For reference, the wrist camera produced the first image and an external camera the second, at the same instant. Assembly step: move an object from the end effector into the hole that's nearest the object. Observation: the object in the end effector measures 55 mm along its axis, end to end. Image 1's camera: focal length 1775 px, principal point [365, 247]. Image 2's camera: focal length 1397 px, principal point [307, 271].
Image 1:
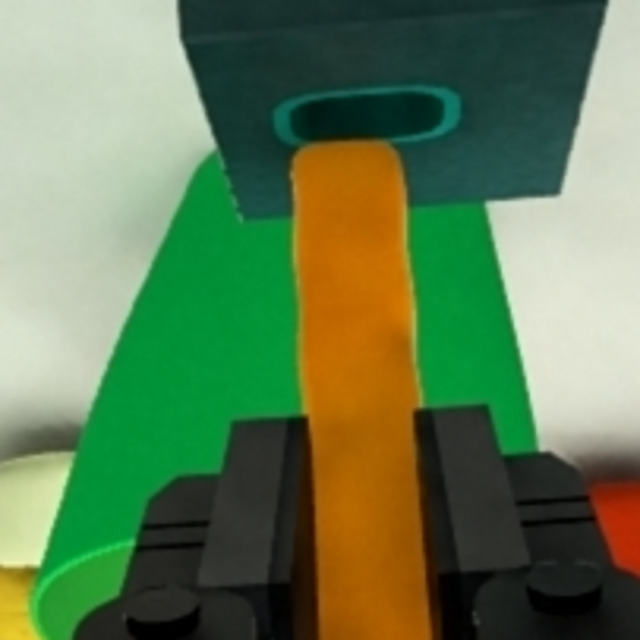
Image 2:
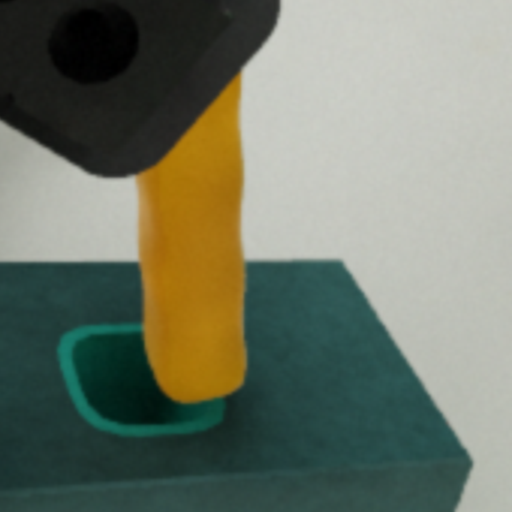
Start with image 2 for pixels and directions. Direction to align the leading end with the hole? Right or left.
left

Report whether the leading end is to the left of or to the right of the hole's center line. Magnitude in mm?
5 mm right

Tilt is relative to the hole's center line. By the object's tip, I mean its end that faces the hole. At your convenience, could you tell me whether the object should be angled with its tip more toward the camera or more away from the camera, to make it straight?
Toward

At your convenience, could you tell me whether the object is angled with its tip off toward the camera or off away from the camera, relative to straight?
Away

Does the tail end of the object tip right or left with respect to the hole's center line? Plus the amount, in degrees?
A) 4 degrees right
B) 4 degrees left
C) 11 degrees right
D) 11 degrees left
D

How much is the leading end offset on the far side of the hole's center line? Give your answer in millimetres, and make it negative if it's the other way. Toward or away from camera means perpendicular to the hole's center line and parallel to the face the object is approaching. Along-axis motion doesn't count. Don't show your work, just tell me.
0

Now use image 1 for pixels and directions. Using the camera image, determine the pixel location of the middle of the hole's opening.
[367, 118]

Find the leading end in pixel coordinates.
[345, 158]

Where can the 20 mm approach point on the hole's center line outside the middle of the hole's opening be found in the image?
[382, 309]

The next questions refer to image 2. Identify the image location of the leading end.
[195, 371]

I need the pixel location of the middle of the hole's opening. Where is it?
[140, 376]

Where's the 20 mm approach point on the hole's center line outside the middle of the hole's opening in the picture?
[173, 213]

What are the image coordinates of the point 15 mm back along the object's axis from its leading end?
[191, 253]

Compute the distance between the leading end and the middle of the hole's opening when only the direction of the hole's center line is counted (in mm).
2

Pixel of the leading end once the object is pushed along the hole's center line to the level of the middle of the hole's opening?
[191, 389]

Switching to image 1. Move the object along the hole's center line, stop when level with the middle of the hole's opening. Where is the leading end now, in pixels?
[343, 136]

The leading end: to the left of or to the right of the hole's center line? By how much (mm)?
2 mm left

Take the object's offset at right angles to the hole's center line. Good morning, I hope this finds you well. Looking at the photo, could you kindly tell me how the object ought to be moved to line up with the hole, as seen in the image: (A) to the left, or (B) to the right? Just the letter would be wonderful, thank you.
B
